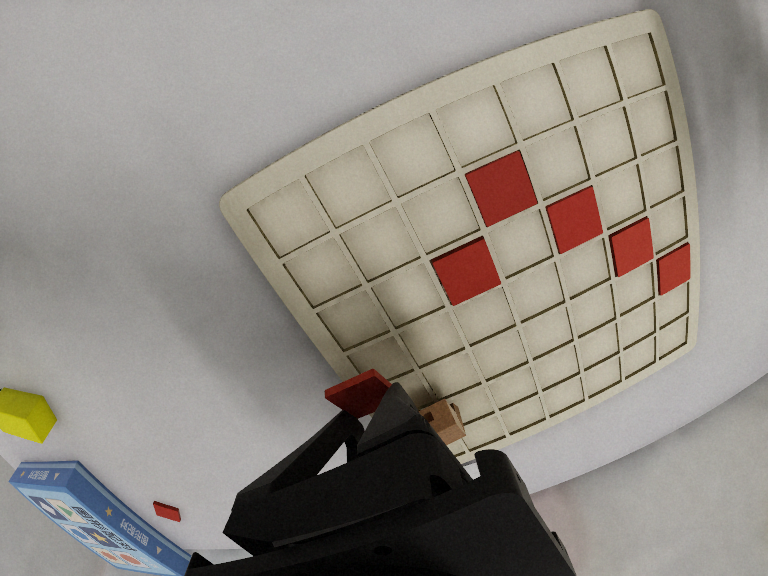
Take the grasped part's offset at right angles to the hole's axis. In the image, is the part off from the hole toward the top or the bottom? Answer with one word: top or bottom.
top
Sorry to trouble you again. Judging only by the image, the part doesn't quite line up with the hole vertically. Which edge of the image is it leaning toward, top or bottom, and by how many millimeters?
Top, 2.4 mm
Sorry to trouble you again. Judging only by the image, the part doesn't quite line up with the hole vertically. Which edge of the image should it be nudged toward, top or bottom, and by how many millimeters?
Bottom, 2.4 mm
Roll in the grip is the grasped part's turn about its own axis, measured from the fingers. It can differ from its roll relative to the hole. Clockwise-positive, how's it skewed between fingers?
+6°
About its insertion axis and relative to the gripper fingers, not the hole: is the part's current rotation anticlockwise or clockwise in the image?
clockwise
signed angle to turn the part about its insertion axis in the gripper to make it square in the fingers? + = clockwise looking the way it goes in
-6°
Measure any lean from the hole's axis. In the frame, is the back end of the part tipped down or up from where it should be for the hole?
up
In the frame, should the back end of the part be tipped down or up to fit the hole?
down
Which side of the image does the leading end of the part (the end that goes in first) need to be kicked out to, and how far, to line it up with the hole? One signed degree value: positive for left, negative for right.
7°
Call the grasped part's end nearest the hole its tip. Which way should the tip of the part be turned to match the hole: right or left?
Left
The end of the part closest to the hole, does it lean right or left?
It leans right.
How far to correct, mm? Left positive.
-5.1 mm
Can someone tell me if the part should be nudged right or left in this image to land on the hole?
It should be nudged right.
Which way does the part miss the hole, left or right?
left
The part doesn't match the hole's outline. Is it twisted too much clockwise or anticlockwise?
clockwise
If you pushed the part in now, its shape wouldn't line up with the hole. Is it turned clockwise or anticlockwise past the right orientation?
It's turned clockwise past it.
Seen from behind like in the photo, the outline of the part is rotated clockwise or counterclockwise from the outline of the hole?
clockwise
